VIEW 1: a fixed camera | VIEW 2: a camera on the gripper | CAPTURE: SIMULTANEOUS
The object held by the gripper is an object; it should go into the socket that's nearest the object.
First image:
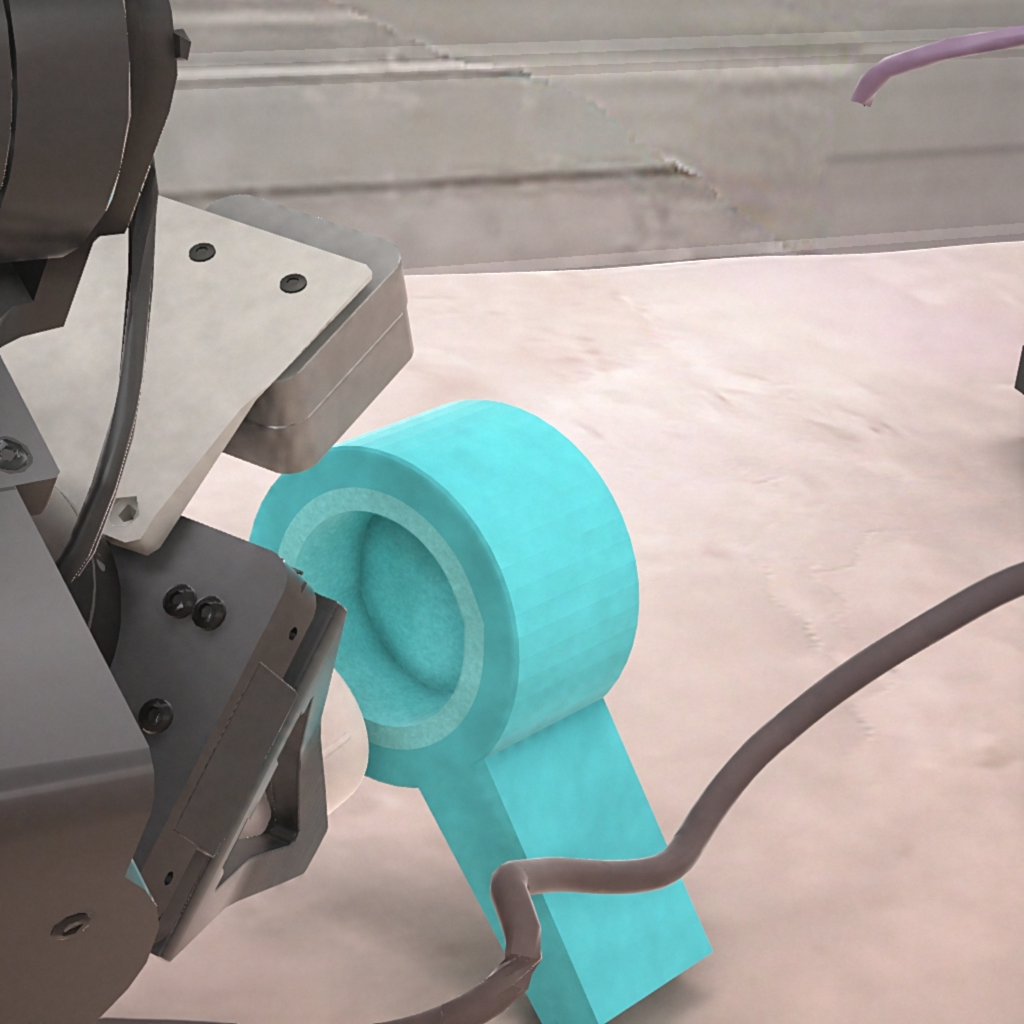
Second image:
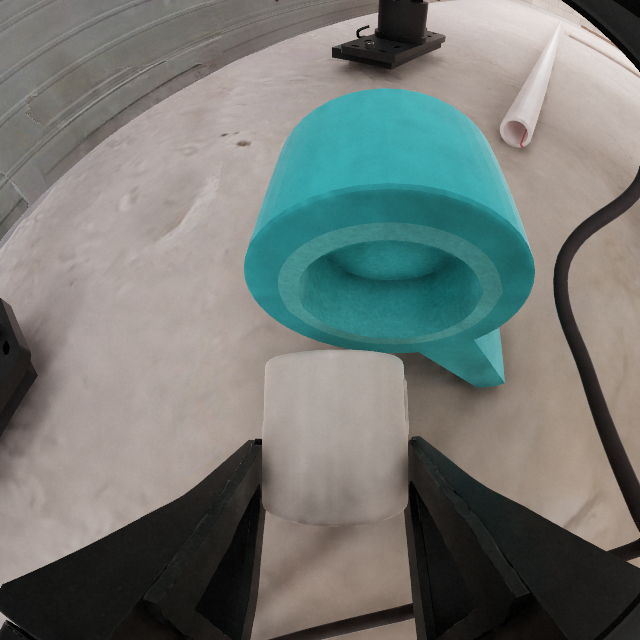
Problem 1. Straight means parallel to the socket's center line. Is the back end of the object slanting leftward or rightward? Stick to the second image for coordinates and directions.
It slants rightward.
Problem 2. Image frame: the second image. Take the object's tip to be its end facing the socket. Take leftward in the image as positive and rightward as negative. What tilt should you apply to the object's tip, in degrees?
-6°
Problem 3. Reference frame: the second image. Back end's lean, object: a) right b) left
a
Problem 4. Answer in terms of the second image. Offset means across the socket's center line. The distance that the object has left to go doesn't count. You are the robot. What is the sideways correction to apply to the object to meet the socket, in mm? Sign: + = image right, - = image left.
+13.7 mm
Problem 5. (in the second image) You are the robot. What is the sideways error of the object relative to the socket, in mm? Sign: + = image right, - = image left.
-13.7 mm
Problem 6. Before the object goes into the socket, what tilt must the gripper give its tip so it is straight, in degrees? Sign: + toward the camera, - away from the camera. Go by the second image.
-8°
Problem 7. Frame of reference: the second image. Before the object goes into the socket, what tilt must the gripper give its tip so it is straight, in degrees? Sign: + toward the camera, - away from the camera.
-8°
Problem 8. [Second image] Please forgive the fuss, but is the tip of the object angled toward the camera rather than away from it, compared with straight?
Yes
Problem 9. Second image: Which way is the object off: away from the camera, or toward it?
away
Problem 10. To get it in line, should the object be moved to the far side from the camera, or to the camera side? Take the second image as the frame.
To the camera side, 23.8 mm.
